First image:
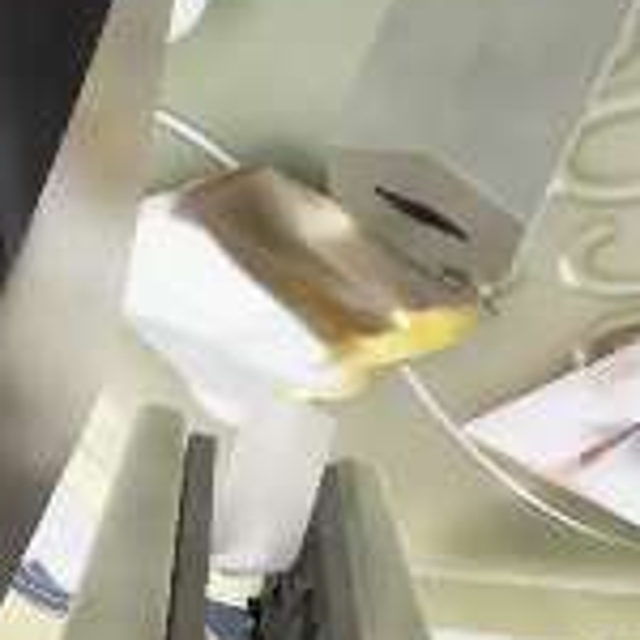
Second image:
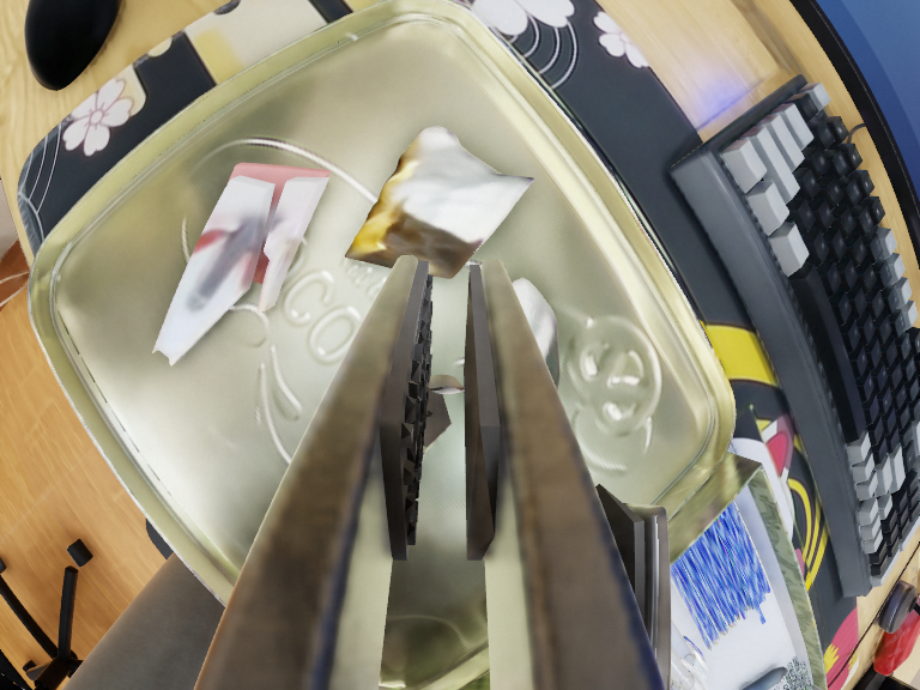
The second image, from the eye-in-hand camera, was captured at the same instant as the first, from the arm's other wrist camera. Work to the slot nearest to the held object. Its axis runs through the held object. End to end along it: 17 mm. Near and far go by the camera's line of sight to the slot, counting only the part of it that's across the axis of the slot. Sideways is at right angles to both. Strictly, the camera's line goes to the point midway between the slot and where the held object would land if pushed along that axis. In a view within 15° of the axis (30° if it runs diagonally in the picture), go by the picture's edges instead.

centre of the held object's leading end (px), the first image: [296, 400]
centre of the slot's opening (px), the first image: [421, 213]
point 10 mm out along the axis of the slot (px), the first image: [365, 330]
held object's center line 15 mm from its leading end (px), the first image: [247, 556]
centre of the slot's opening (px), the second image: [417, 413]
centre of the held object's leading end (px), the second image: [438, 378]
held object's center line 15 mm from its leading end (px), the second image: [447, 389]
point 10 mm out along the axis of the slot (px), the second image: [424, 401]
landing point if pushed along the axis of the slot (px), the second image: [425, 401]
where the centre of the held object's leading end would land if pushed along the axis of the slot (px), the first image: [385, 215]
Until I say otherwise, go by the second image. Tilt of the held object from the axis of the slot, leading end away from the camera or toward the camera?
away
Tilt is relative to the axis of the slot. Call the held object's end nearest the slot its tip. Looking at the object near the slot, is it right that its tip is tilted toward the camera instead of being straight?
No
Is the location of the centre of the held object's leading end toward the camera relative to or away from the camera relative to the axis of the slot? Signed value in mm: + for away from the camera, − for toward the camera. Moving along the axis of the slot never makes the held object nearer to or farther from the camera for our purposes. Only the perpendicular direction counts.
4.0
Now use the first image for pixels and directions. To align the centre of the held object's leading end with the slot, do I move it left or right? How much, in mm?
right, 2.4 mm
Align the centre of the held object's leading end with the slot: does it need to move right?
yes
